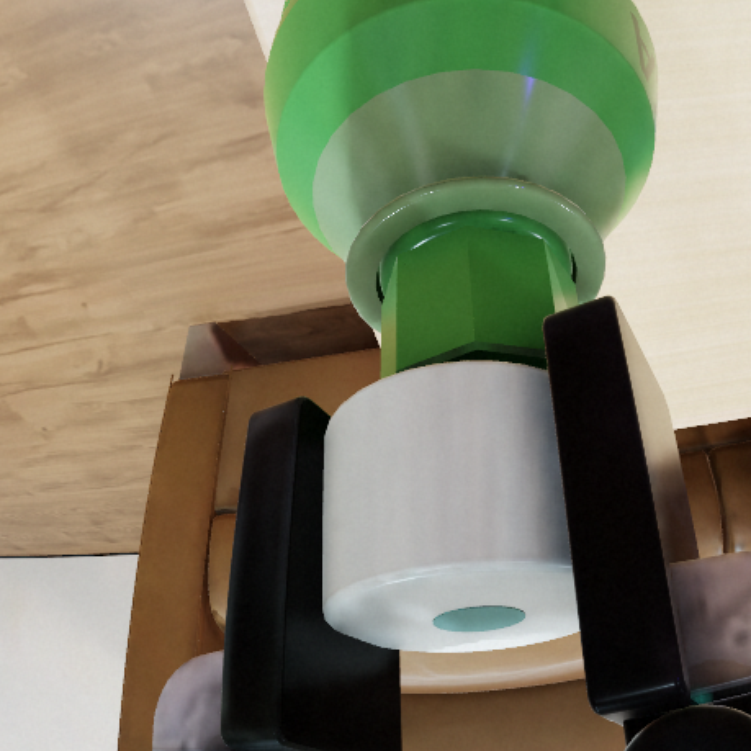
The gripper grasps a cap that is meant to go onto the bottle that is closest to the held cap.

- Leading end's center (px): (463, 435)
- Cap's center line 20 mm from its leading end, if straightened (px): (475, 612)
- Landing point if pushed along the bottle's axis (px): (461, 396)
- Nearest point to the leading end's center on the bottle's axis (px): (489, 443)
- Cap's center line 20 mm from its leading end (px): (478, 613)

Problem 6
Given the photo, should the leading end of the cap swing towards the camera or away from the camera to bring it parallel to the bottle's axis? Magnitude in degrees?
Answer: Away, 2°

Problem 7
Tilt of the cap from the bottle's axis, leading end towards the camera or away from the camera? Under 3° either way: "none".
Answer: none

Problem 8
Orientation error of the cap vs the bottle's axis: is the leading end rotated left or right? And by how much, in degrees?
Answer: Left, 1°
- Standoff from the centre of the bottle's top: 5.0 mm

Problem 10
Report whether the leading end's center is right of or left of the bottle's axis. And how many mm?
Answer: Left, 2.8 mm
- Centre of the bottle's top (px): (486, 405)
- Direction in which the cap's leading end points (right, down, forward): [-0.09, -0.79, 0.61]

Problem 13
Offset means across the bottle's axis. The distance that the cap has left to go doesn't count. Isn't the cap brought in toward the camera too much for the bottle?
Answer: Yes

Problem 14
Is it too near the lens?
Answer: Yes
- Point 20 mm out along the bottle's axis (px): (500, 570)
